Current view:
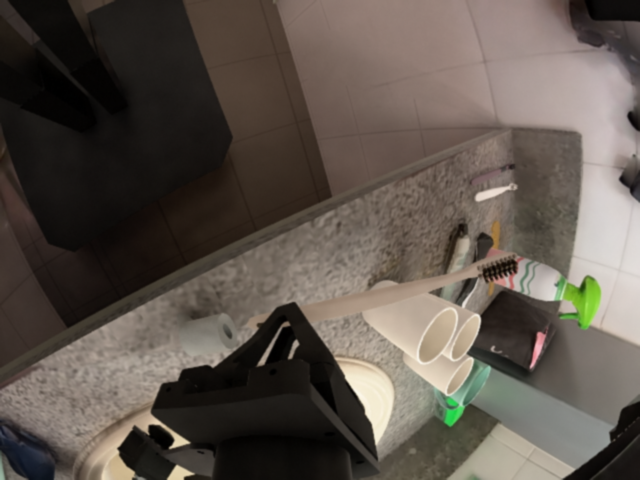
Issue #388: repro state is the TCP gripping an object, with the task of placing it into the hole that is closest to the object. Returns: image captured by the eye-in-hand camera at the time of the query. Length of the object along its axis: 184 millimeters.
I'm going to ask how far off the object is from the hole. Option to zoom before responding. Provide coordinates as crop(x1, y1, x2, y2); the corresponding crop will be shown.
crop(170, 260, 270, 360)
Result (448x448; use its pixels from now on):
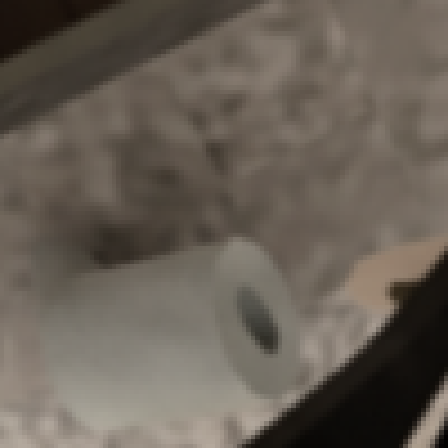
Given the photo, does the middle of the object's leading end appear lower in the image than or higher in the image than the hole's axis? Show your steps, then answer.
Leading end at [354, 288], hole at [258, 319]
Gap along the axis ≈ 19.1 mm
Pushed straight in, it lands at [254, 310]
Its miss has a component of 9.4 px toward the top of the picture
Scale that way ≈ 5.98 px/mm
Offset = 9.4 / 5.98 = 1.6 mm
Final answer: Higher
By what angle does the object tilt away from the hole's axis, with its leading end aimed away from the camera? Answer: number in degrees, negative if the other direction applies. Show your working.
Leading end at [354, 288]
10 mm back along its center line: [405, 280]
If it were straight, that would be at [409, 275]
The difference has a component of 4.0 px nearer to the camera
At about 2.4 px/mm, that's 4.0 / 2.4 = 1.7 mm
Its back end leans asin(1.7 / 10) = 10° that way, so its leading end points further from the camera
Final answer: 10
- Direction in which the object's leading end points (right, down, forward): [-0.92, 0.28, 0.28]
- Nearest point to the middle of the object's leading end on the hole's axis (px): [357, 297]
